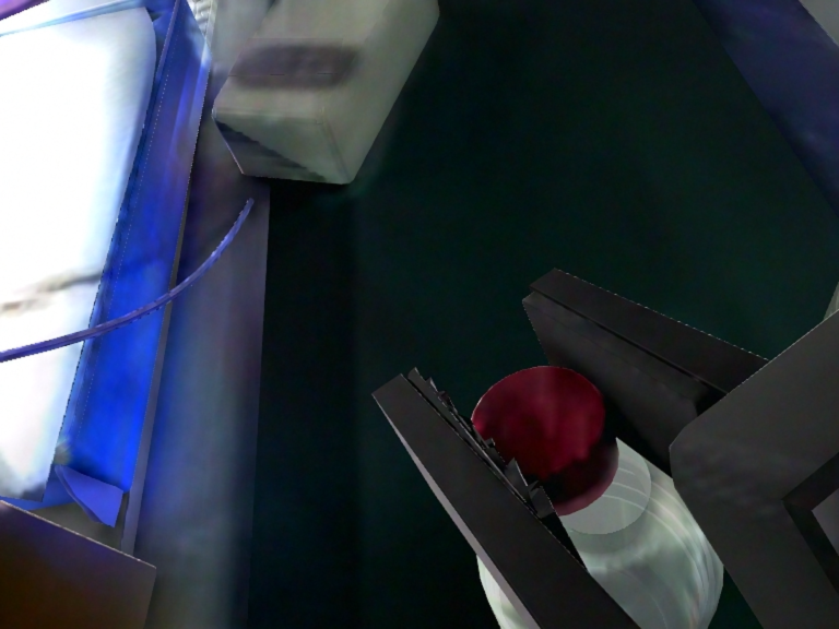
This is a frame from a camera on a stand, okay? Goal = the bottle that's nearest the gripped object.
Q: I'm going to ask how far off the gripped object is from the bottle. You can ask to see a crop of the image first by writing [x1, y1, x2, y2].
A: [410, 289, 750, 629]
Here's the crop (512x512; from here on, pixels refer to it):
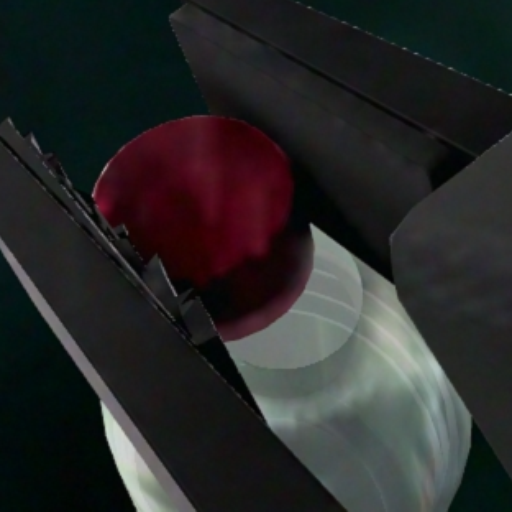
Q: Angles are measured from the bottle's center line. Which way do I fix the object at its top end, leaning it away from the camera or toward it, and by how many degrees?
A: Toward the camera, 10°
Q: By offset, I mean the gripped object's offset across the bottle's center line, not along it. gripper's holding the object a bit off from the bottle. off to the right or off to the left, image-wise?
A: to the left
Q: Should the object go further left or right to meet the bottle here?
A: right
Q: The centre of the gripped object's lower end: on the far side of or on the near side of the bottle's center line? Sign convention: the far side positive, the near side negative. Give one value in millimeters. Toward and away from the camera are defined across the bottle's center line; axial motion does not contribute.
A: 0.0
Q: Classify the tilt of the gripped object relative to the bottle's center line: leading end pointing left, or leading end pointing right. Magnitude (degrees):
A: 8 degrees right
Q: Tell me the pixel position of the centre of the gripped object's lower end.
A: (213, 258)
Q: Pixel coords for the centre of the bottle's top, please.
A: (275, 287)
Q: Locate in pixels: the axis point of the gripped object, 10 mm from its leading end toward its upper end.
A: (196, 211)
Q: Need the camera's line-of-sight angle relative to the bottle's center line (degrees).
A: 23
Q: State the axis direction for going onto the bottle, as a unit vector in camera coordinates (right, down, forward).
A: [0.21, 0.59, 0.78]
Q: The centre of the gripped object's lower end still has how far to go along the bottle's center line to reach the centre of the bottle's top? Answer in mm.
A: 9.8 mm
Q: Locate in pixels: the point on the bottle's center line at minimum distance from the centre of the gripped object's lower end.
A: (274, 255)
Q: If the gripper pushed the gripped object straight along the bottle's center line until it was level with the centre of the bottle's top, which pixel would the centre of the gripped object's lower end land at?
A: (218, 289)
